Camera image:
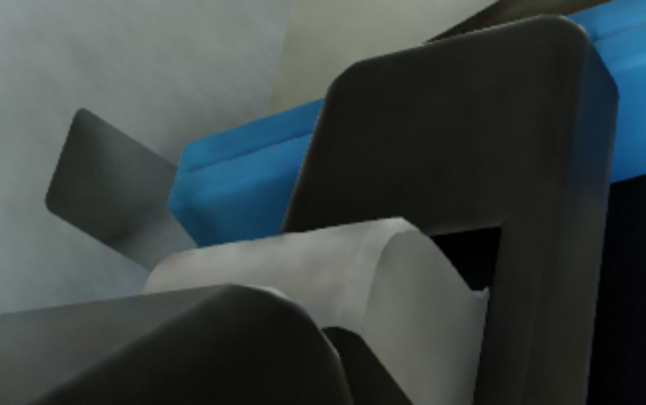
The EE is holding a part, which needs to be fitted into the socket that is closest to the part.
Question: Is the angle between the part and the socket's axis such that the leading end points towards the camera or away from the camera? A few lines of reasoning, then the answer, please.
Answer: If it were straight, the part would be seen about 43° from end-on
It's seen about 59° from end-on
Its tail end leans 59 - 43 = 16° away from the camera, so its leading end points towards the camera
Answer: towards
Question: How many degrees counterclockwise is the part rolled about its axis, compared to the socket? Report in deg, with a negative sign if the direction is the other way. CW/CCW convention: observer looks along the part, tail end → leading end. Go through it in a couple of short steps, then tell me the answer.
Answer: Across its leading end, its midline runs from (172, 173) to (250, 269)
Matched to the socket, that would run from (170, 180) to (251, 262)
So it's rolled about 7° clockwise
Answer: -7
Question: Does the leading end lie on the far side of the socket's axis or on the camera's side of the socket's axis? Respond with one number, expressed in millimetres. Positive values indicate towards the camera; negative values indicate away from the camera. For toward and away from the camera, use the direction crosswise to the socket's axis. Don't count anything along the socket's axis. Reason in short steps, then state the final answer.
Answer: Leading end at (212, 222), socket at (131, 197)
Gap along the axis ≈ 2.9 mm
Pushed straight in, it lands at (192, 231)
Its miss has a component of 40.9 px away from the camera
Scale that way ≈ 8.49 px/mm
Offset = 40.9 / 8.49 = 4.8 mm
Answer: -4.8
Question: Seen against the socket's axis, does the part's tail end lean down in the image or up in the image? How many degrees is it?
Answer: down, 8°
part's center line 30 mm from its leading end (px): (524, 131)
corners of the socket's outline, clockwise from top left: (78, 103), (211, 188), (184, 292), (41, 207)
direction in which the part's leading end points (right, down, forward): [-0.83, 0.34, 0.44]
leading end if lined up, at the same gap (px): (149, 187)
